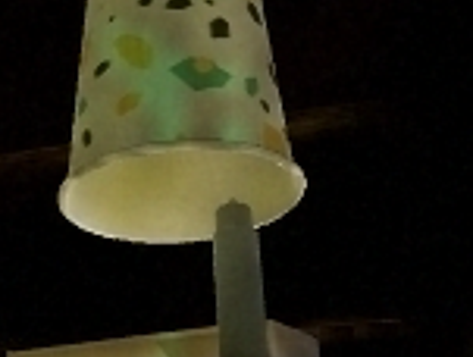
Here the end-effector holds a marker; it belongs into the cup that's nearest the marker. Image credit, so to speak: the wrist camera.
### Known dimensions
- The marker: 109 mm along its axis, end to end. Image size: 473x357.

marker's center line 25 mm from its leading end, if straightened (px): (236, 265)
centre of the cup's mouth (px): (182, 204)
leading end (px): (232, 199)
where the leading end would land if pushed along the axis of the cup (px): (232, 198)
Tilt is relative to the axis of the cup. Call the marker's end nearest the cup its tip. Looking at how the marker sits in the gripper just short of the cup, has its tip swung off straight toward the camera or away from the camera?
Its tip has swung 15° away from the camera.
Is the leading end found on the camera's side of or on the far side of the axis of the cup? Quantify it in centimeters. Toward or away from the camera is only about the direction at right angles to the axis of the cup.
Can't tell exactly from this view: somewhere between 0.40 cm to the camera's side and 0.90 cm to the far side. A closer look or another angle would help.
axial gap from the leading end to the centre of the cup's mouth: 0.01 cm
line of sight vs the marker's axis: 54°
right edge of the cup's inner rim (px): (297, 195)
